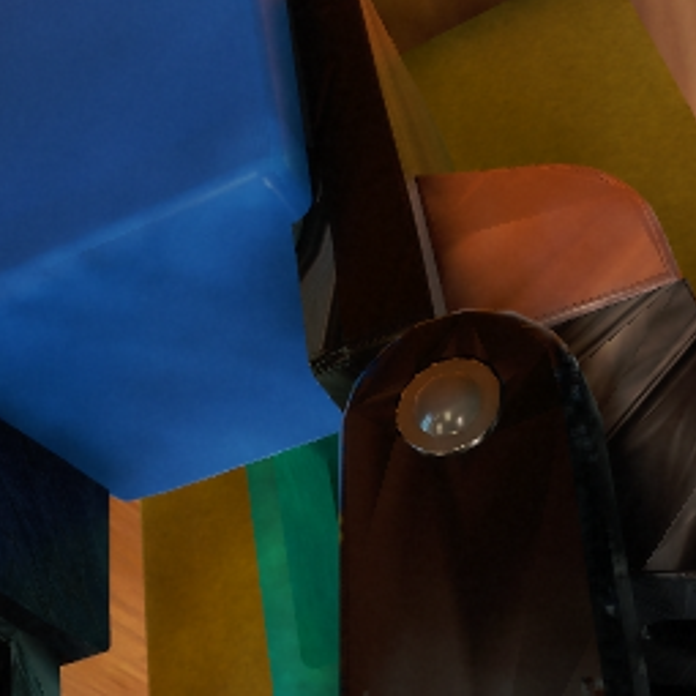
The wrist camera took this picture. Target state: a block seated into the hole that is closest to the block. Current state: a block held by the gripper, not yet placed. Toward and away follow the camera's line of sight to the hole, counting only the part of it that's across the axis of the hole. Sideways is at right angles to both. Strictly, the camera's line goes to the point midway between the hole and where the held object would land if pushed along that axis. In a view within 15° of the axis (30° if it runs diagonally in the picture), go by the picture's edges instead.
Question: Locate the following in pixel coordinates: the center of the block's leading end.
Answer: (259, 307)
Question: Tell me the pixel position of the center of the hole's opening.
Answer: (418, 470)
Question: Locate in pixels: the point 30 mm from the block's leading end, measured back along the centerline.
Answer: (58, 93)
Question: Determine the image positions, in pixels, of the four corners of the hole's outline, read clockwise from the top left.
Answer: (264, 397), (523, 287), (621, 566), (303, 673)
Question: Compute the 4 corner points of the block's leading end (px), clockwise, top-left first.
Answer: (113, 236), (384, 118), (452, 401), (122, 514)
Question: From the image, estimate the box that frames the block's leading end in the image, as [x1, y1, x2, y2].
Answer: [113, 118, 452, 514]
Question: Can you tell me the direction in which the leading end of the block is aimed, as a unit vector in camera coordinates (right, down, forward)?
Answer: [0.45, 0.49, 0.74]
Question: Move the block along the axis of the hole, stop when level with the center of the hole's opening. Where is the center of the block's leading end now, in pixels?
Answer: (415, 472)
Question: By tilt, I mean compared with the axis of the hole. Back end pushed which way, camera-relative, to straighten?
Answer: Away from the camera.
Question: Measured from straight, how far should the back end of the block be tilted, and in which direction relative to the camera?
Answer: 4°, away from the camera
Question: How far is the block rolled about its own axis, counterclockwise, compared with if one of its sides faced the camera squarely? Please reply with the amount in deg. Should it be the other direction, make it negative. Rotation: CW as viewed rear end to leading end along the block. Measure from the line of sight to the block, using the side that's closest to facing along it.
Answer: -28
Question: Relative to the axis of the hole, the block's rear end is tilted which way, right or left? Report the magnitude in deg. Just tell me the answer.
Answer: 0 degrees
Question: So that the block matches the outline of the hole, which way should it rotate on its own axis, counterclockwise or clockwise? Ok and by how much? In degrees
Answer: counterclockwise, 2 degrees
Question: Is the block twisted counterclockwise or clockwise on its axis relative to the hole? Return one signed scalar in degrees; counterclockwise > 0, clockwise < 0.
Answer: -2
